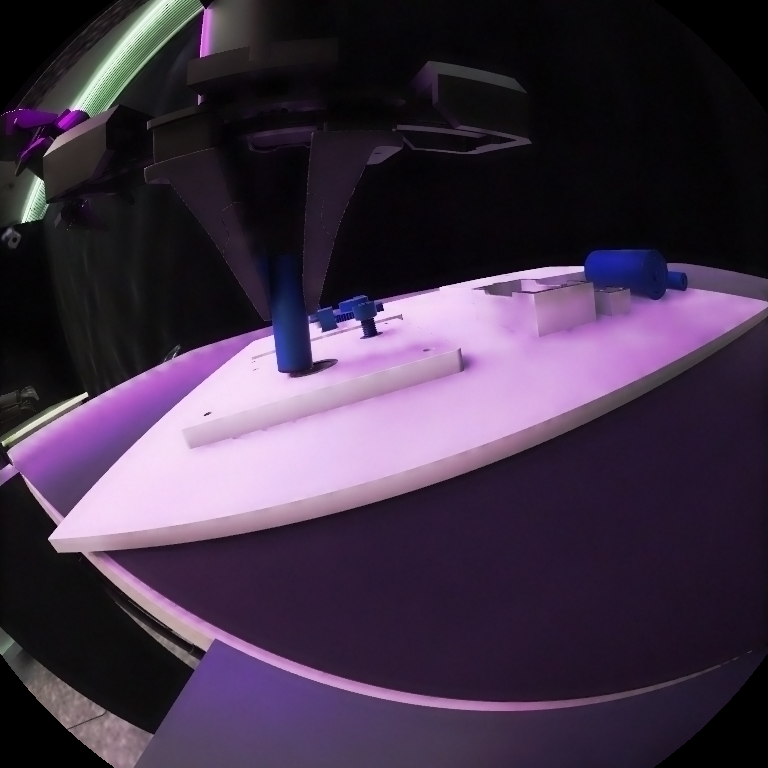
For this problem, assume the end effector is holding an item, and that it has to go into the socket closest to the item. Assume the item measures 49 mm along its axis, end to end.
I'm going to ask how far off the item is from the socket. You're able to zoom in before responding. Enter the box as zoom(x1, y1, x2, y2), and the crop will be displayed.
zoom(220, 220, 390, 390)
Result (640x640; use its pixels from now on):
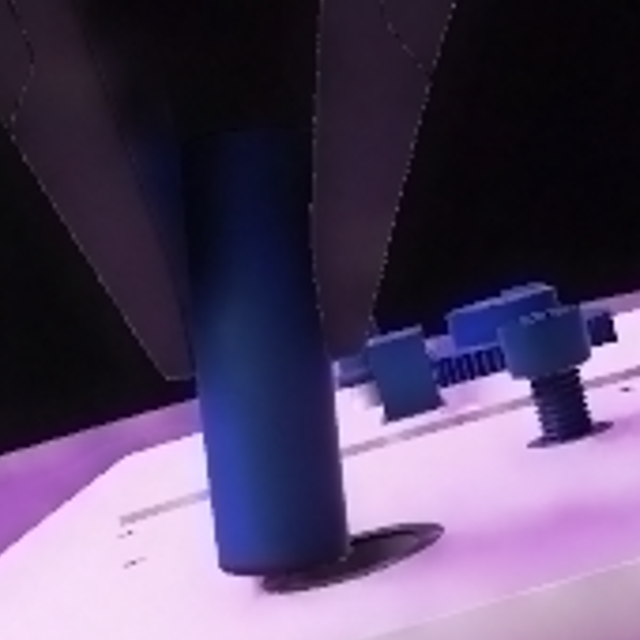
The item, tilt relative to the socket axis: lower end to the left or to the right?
Left
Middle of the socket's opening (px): (352, 555)
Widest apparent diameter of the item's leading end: 133 px
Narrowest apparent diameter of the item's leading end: 24 px
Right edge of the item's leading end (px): (351, 554)
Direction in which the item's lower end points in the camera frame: [0.06, 0.97, 0.25]
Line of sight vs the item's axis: 80°
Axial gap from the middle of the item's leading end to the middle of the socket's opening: 1.7 mm
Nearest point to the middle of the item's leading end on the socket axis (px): (348, 541)
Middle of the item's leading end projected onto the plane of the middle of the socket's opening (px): (289, 576)
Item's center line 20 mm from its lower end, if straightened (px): (234, 397)
